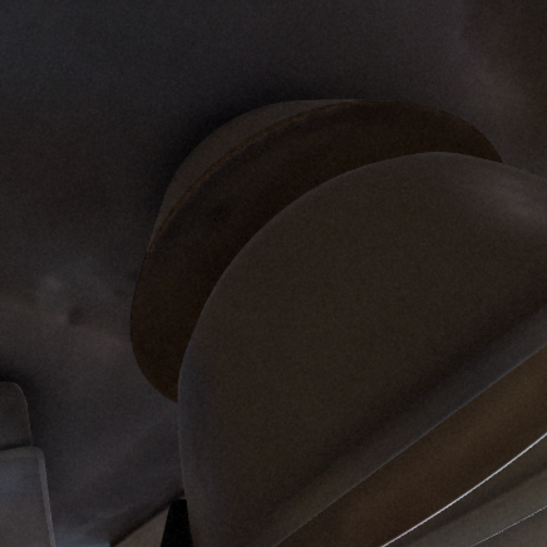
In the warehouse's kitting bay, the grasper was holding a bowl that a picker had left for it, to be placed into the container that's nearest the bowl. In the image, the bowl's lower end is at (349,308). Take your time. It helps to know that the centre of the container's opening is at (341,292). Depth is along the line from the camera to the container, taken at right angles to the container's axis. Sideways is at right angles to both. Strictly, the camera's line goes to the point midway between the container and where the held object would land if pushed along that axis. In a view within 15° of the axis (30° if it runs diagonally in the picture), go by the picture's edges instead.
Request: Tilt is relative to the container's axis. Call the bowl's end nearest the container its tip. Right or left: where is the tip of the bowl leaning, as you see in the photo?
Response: left
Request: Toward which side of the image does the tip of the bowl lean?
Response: Left
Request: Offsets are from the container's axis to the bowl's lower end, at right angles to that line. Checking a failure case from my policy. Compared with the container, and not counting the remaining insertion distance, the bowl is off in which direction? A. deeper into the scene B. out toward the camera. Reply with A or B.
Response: B
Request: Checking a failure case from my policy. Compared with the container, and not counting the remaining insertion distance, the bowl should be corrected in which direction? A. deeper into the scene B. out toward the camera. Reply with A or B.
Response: A
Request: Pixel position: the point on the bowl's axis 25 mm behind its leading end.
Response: (401,374)
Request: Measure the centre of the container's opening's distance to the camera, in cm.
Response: 15.3 cm
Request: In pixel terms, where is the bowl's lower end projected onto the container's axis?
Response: (361,322)
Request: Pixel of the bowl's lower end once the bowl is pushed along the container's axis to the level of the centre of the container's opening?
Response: (328,278)
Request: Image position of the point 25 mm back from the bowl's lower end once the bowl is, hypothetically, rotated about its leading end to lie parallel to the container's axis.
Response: (392,378)
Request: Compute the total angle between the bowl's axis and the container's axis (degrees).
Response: 7 deg
